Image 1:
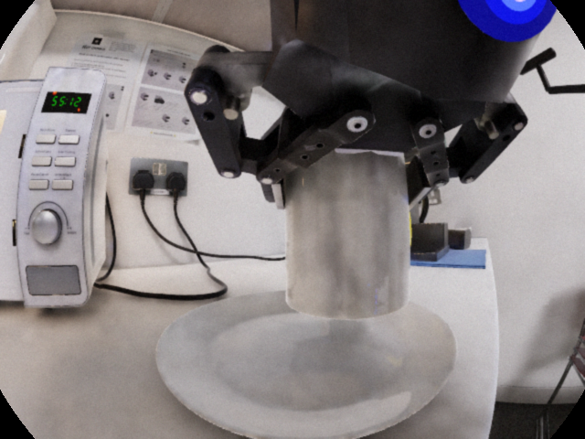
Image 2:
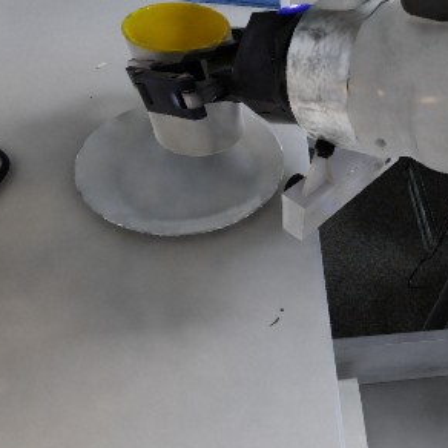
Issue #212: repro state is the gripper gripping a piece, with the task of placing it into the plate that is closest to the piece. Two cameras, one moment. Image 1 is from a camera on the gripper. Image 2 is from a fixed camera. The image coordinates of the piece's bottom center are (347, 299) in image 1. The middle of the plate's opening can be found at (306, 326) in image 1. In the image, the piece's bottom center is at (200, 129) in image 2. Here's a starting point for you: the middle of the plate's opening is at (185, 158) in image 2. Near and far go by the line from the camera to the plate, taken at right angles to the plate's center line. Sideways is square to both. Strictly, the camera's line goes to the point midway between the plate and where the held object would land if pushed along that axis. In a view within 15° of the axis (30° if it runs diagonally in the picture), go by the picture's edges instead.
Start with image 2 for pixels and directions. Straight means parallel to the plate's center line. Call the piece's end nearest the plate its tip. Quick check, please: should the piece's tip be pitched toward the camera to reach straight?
No
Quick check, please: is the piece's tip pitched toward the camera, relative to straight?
Yes
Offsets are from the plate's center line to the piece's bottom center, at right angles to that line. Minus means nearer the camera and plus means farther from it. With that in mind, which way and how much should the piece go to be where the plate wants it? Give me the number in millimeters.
-20 mm
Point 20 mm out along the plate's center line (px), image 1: (306, 298)
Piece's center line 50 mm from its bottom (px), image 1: (347, 224)
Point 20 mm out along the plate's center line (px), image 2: (180, 142)
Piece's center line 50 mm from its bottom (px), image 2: (189, 80)
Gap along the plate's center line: 16 mm
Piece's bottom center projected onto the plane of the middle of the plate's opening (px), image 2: (203, 142)
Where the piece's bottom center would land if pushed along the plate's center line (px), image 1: (347, 321)
